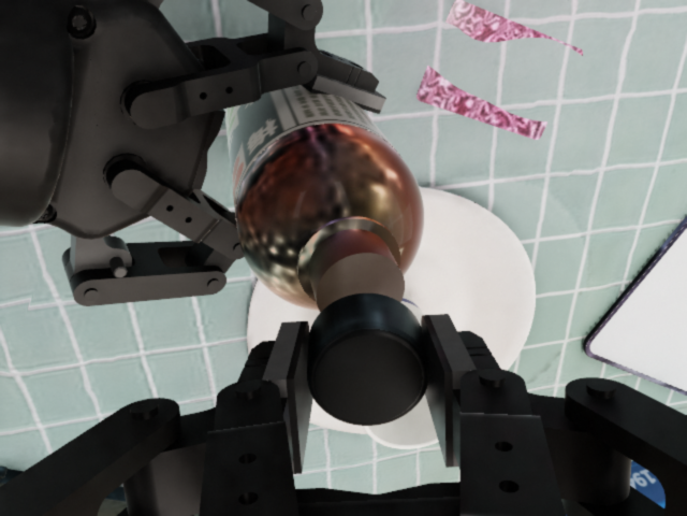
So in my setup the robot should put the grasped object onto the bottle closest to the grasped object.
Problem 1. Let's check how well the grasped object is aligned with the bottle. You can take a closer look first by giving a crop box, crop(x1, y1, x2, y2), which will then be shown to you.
crop(280, 220, 490, 430)
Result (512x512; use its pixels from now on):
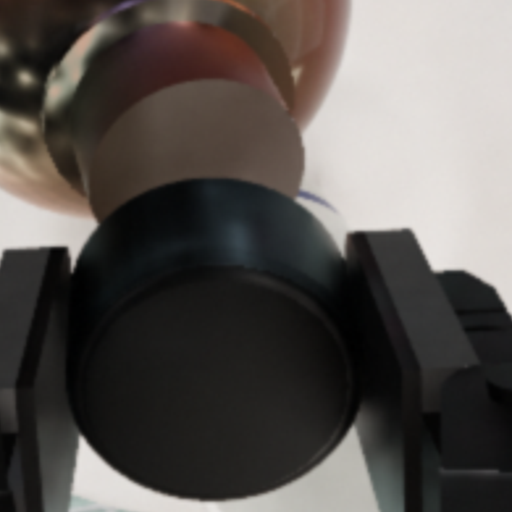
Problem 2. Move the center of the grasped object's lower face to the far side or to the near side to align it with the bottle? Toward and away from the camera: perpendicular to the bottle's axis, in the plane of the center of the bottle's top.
Near side
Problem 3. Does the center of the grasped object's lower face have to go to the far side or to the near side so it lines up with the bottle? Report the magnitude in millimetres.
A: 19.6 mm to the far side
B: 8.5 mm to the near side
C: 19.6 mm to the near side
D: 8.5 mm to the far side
B
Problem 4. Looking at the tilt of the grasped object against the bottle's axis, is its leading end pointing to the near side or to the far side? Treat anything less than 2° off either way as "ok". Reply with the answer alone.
Far side
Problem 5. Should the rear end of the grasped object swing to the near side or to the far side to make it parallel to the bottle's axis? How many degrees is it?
8° to the far side
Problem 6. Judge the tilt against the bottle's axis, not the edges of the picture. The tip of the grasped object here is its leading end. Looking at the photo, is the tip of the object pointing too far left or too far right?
It's pointing too far right.
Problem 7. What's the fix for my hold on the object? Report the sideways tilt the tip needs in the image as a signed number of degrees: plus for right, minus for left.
-9°
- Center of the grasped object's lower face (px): (209, 298)
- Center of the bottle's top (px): (197, 176)
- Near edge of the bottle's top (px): (163, 88)
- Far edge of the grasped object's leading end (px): (249, 405)
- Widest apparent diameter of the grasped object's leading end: 280 px
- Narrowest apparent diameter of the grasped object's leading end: 234 px
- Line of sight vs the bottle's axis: 36°
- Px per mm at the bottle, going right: 8.9
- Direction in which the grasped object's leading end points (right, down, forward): [-0.01, -0.43, 0.90]
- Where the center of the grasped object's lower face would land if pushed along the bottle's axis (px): (188, 244)
